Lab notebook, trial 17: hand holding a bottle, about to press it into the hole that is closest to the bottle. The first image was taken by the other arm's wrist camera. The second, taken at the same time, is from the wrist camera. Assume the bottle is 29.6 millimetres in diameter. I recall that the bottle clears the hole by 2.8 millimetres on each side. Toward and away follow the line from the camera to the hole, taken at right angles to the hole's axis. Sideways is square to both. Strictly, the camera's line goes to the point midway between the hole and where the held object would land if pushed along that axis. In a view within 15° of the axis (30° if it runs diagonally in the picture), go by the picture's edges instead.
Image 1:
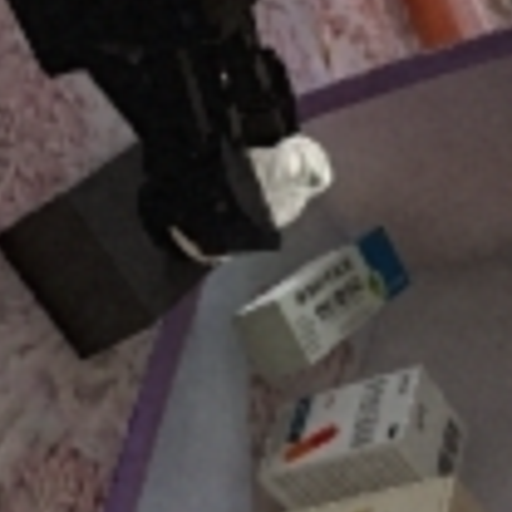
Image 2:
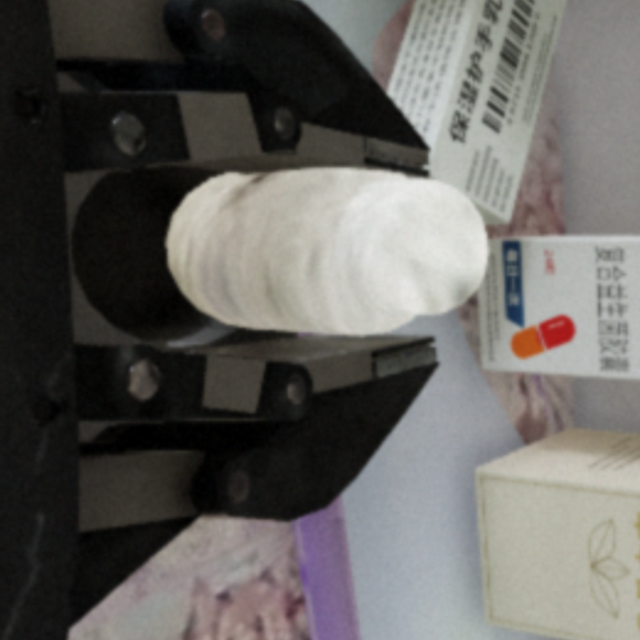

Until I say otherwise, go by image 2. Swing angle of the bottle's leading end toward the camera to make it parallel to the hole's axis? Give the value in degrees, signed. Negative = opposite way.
5
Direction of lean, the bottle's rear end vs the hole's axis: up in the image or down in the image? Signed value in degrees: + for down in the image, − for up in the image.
-1
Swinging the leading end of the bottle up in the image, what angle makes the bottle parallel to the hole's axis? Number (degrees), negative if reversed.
1
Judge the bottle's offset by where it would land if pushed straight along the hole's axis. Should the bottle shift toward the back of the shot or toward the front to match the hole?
Toward the front
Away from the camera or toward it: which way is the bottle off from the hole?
away
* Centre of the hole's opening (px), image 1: (172, 217)
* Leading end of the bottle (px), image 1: (196, 230)
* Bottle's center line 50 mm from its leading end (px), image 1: (299, 167)
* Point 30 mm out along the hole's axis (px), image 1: (237, 184)
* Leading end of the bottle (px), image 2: (247, 250)
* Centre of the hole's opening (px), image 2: (184, 250)
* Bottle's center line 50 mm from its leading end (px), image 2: (417, 247)
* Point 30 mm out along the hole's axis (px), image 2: (293, 250)
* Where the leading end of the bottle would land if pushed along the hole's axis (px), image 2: (236, 250)
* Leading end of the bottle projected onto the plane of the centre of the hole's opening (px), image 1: (189, 234)
